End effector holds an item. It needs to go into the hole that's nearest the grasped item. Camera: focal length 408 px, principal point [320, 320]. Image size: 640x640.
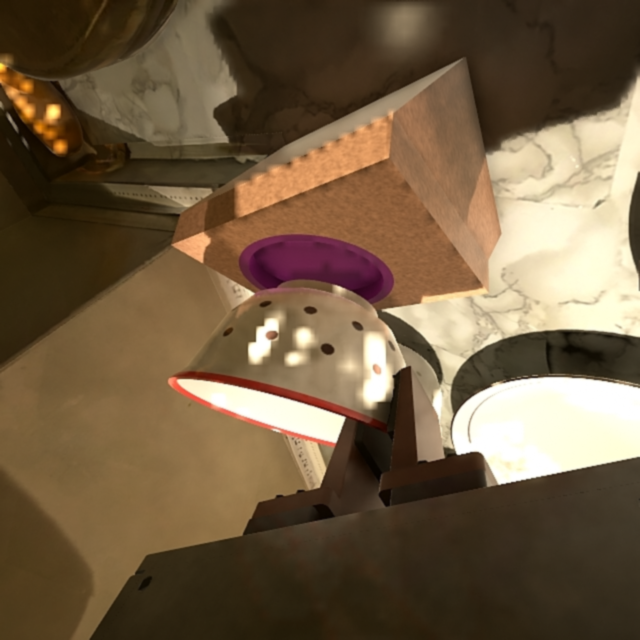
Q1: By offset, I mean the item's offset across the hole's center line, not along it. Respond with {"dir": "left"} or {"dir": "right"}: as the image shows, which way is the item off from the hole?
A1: {"dir": "right"}
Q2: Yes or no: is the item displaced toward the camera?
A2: Yes
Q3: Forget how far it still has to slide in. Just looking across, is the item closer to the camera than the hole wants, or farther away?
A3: closer
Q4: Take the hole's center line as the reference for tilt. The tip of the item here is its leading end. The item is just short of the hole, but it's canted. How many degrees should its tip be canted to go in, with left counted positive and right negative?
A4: +7°
